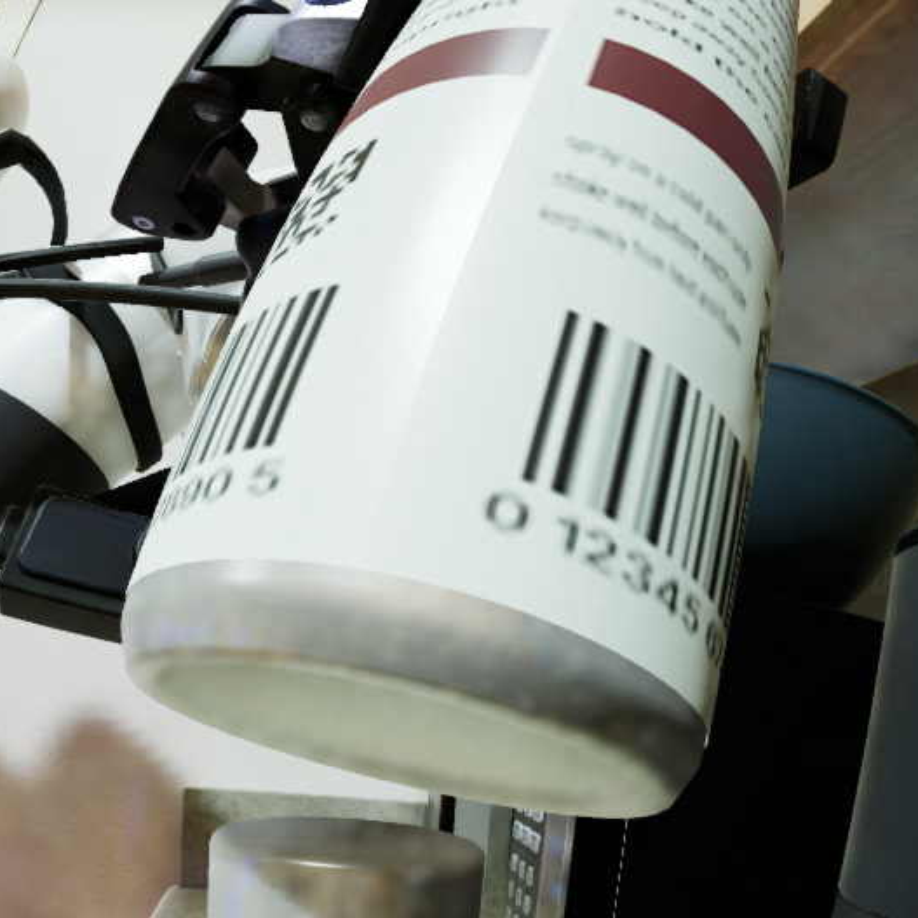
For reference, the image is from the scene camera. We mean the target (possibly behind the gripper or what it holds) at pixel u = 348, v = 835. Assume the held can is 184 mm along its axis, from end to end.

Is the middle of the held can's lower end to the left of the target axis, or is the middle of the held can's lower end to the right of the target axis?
right
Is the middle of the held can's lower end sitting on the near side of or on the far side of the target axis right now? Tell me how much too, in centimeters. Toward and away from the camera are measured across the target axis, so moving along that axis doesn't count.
0.35 cm to the near side
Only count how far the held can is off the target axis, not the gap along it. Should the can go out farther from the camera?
Yes
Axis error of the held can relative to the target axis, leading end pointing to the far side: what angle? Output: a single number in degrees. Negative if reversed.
-12
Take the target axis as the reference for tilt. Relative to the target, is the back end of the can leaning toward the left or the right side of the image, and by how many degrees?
Toward the right side, 9 degrees
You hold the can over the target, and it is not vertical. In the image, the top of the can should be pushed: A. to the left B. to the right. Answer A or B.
A
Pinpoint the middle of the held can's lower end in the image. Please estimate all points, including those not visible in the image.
(395, 750)
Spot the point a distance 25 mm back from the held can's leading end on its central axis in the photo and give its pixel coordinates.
(462, 503)
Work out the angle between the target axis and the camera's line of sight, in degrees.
81
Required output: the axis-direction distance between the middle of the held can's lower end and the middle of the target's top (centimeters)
0.85
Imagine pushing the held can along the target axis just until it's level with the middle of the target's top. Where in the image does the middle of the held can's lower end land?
(387, 844)
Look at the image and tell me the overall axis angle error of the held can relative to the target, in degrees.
15
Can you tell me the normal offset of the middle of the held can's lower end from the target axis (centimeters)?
0.50
